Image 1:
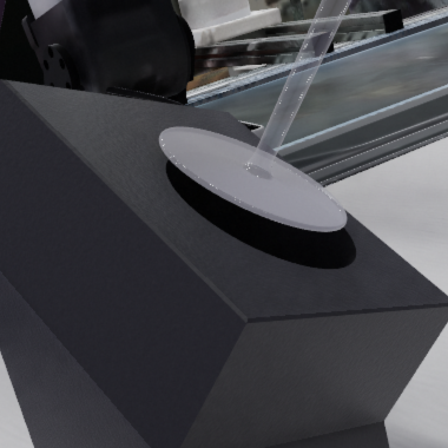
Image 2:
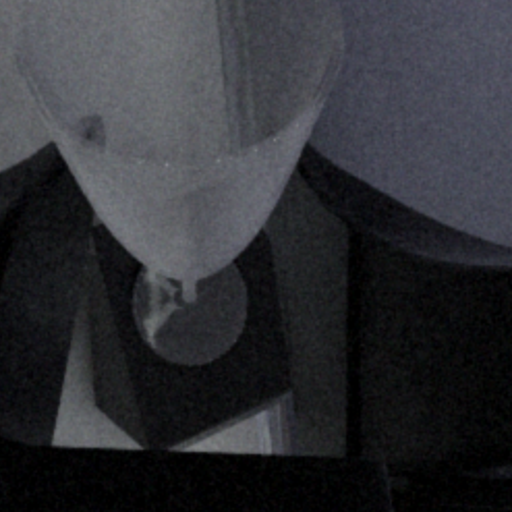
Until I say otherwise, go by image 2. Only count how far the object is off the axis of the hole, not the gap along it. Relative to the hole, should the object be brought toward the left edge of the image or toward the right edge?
It should be brought toward the left edge.

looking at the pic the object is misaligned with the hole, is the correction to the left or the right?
to the left

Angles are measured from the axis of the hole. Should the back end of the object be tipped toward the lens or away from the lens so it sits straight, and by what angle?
Away from the lens, 3°

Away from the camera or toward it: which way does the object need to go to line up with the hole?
away

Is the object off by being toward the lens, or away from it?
Toward the lens, 9.0 mm.
